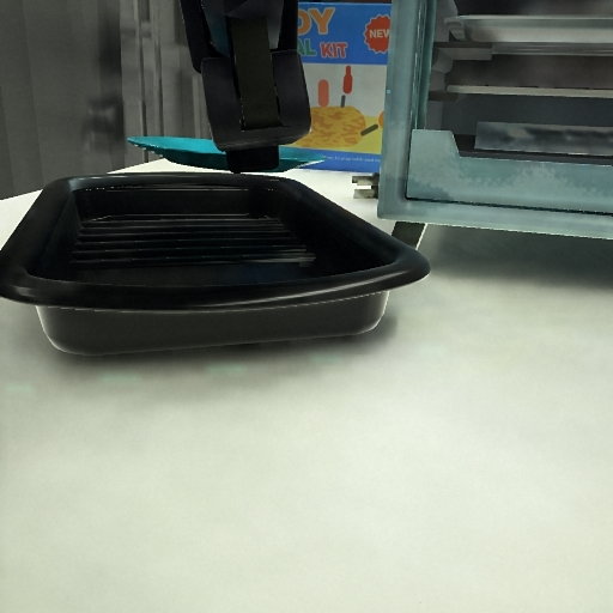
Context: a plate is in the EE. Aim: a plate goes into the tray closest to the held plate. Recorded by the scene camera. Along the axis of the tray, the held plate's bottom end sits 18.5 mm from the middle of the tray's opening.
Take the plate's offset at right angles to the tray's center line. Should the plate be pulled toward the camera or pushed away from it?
pulled
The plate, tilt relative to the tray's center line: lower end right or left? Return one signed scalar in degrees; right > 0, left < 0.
-4
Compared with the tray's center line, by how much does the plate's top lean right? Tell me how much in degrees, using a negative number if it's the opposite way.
+4
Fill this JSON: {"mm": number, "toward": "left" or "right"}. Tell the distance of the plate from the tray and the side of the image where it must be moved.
{"mm": 14.9, "toward": "left"}
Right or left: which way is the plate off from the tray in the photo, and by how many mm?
Right, 14.9 mm
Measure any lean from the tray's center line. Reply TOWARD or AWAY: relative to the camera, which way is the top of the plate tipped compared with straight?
AWAY
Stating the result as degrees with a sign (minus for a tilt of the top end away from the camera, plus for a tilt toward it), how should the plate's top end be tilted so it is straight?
+2°
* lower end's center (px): (228, 165)
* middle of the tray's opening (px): (198, 209)
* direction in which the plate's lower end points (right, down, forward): [-0.10, 0.95, 0.30]
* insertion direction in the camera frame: [-0.03, 0.94, 0.34]
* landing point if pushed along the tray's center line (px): (228, 201)
